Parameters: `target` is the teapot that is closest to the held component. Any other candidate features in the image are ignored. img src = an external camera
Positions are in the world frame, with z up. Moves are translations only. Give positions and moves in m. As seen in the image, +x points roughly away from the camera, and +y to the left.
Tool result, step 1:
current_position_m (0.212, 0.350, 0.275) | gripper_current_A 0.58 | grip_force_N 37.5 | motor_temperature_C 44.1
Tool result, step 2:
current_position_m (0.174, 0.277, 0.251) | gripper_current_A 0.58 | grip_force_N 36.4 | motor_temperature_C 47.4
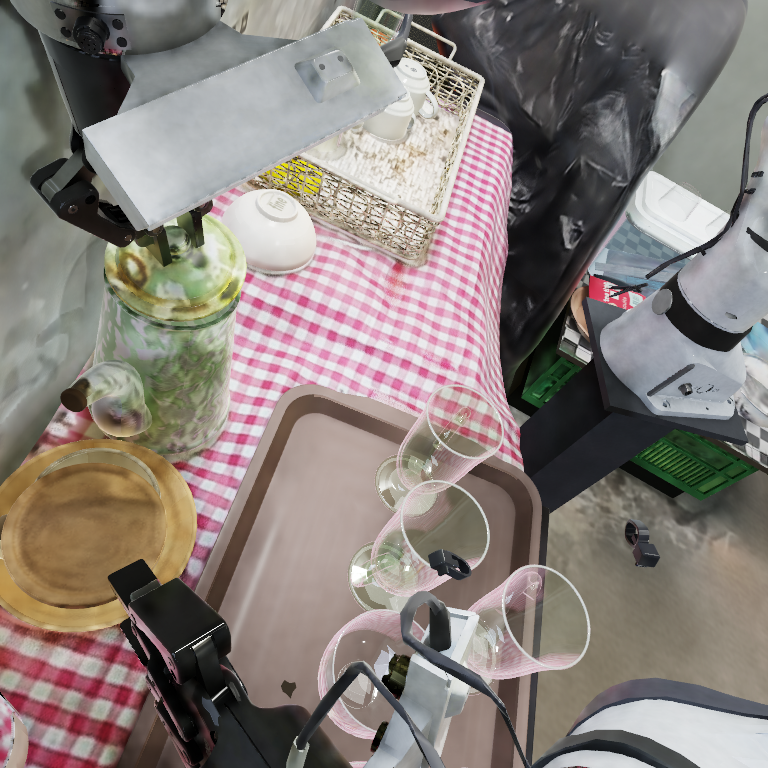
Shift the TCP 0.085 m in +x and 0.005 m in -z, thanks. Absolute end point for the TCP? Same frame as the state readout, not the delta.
(0.259, 0.277, 0.246)
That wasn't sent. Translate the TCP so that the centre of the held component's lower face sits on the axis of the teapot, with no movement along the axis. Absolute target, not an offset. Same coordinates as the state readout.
(0.174, 0.277, 0.251)
